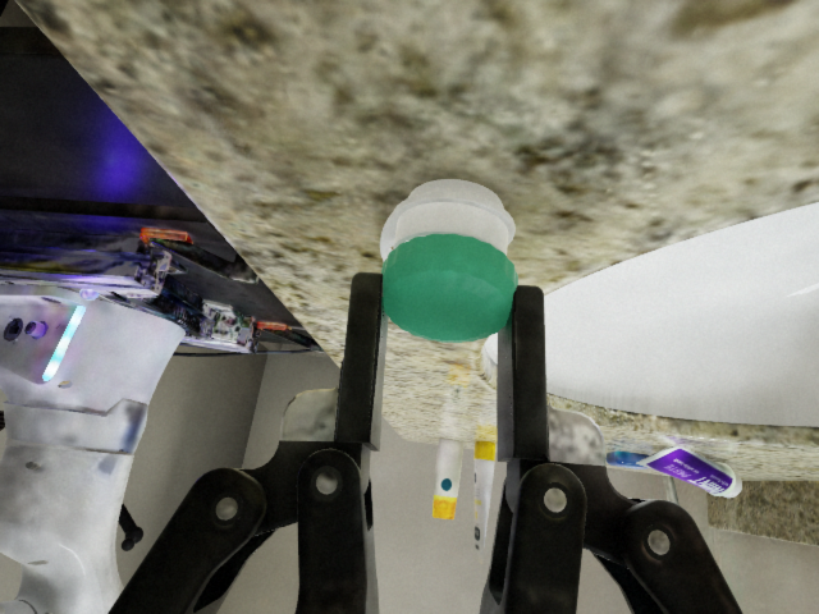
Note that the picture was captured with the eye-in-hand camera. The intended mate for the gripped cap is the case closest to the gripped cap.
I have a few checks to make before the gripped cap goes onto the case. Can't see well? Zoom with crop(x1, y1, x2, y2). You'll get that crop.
crop(350, 190, 590, 430)
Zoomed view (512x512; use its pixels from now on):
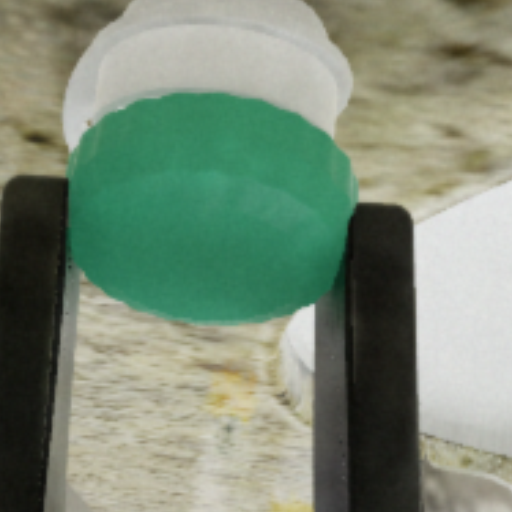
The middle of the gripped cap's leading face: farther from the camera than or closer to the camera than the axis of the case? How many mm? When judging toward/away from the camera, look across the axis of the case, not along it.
closer, 0.1 mm
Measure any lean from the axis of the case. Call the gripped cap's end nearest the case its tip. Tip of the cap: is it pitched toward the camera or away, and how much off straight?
Away, 15°
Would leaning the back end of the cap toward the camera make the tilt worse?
Yes
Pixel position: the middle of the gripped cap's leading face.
[210, 189]
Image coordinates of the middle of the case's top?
[210, 145]
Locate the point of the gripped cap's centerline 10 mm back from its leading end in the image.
[202, 264]
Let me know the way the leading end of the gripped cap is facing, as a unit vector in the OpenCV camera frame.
[0.13, -0.82, 0.56]
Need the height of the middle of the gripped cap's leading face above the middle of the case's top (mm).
5.3 mm
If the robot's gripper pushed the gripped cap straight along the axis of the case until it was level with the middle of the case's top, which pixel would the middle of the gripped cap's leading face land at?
[215, 145]
